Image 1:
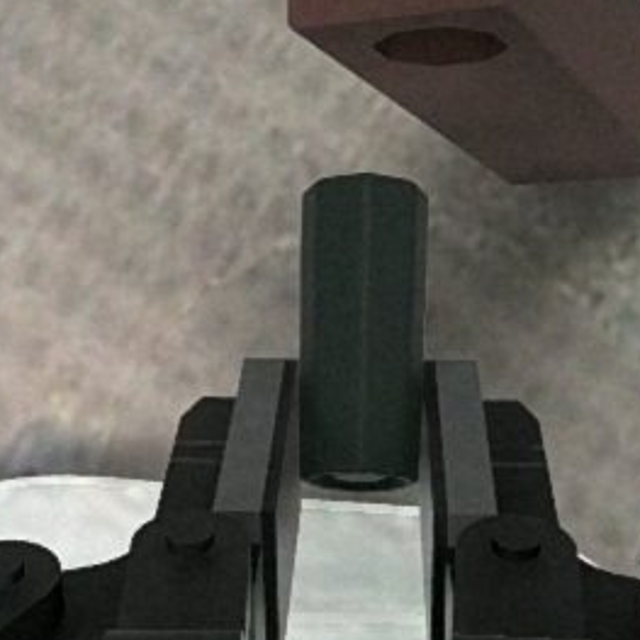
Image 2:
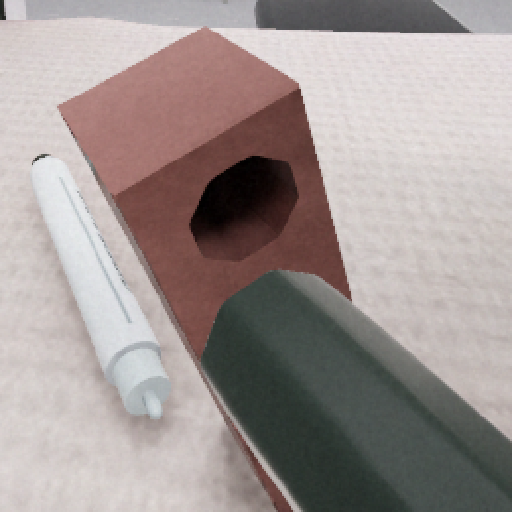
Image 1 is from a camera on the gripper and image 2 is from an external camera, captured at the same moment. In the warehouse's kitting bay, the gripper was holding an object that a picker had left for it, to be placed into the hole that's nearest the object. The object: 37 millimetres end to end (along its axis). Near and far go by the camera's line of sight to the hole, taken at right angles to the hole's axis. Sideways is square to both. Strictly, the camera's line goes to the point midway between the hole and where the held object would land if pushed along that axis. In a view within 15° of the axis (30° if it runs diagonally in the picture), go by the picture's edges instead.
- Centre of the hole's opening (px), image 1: [440, 47]
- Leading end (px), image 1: [365, 195]
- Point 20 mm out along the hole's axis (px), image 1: [439, 201]
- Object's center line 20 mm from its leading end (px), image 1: [362, 348]
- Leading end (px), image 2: [269, 337]
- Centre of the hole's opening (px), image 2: [246, 210]
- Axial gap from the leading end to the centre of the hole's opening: 19.3 mm
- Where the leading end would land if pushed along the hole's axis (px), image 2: [184, 226]
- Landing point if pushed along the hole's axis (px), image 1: [366, 46]
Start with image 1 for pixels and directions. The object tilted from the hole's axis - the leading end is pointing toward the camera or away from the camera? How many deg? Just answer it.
Away, 9.2 degrees
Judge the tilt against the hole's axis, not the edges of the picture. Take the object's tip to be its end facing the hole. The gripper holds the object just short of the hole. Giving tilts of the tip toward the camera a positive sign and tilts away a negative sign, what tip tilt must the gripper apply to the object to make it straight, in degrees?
+9.2°
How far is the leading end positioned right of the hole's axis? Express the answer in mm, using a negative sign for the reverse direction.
-9.3
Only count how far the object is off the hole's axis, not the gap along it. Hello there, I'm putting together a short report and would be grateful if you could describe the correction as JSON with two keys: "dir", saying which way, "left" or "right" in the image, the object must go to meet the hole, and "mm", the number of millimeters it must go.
{"dir": "right", "mm": 9.3}
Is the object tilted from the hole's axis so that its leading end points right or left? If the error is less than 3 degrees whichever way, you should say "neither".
neither
